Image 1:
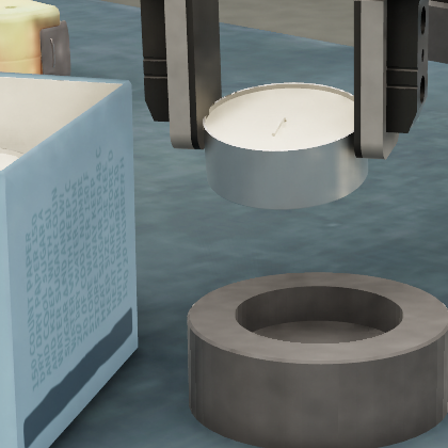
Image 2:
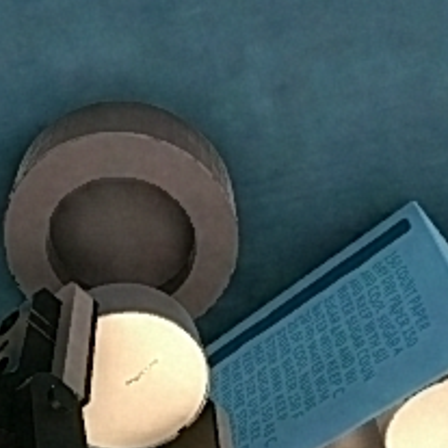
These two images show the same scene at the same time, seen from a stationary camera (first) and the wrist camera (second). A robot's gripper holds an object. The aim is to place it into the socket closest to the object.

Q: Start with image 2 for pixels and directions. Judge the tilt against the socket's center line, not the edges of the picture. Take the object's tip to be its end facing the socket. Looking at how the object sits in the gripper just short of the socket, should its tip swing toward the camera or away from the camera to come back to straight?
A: Its tip should swing 8° toward the camera.
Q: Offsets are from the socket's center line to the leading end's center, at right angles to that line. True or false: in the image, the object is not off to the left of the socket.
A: True
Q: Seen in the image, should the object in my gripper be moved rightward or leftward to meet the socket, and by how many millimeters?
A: Leftward, 2.3 mm
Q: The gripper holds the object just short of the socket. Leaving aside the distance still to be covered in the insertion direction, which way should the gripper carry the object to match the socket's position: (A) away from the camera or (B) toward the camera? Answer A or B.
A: B
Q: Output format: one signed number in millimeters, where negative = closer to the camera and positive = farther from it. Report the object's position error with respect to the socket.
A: 11.3
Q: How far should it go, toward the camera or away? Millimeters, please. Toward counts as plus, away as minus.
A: +11.3 mm
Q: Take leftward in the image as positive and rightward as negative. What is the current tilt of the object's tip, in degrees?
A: 7°
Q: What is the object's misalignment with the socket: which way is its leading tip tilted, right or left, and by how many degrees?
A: Left, 7 degrees
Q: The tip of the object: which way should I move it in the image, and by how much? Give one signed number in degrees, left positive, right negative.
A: -7°
